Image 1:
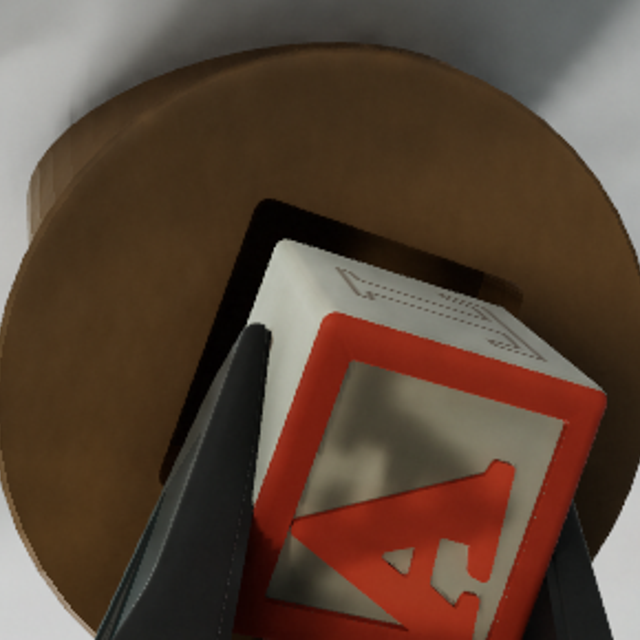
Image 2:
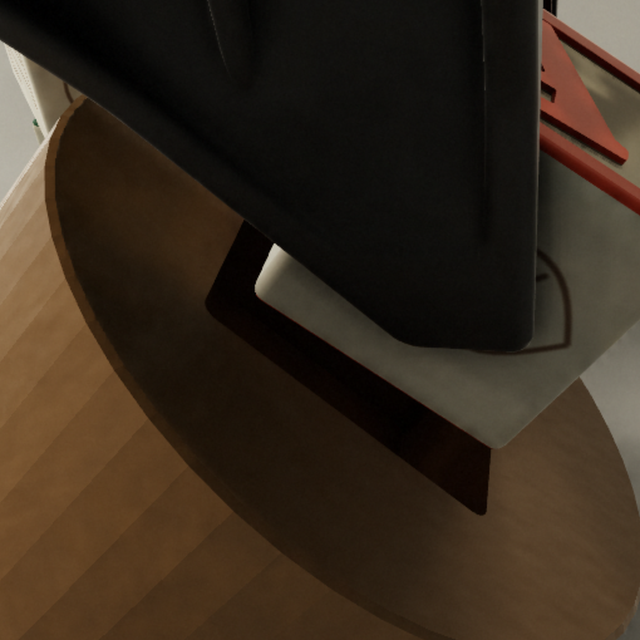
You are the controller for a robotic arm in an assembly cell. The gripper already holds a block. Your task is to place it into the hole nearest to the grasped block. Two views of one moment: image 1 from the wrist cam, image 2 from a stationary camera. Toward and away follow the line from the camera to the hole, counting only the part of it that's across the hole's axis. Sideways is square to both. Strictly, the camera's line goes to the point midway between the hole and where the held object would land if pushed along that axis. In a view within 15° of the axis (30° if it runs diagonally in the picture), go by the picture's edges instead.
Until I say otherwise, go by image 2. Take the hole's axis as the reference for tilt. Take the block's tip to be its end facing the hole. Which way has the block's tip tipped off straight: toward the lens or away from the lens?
Away from the lens, by 6°.
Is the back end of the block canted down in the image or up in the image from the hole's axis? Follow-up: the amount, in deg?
up, 3°
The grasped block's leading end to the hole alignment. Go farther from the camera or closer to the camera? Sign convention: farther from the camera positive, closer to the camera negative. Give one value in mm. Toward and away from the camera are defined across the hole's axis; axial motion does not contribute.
0
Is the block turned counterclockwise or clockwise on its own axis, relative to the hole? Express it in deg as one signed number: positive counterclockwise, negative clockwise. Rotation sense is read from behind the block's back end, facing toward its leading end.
0
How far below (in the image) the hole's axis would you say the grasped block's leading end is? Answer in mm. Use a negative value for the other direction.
0
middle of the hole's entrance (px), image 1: (348, 382)
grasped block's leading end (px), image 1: (352, 391)
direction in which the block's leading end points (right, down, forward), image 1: [-0.29, -0.10, 0.95]
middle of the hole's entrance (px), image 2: (367, 327)
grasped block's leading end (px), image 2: (395, 298)
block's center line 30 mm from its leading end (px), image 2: (578, 93)
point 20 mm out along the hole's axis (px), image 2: (492, 204)
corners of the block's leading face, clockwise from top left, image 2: (307, 160), (519, 299), (498, 460), (246, 297)
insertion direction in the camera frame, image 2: [-0.54, 0.64, 0.55]
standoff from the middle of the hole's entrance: 5 mm
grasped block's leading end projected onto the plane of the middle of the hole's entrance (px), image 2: (367, 326)
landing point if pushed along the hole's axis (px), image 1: (346, 381)
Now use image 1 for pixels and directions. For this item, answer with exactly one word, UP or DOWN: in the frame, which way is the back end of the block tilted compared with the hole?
DOWN
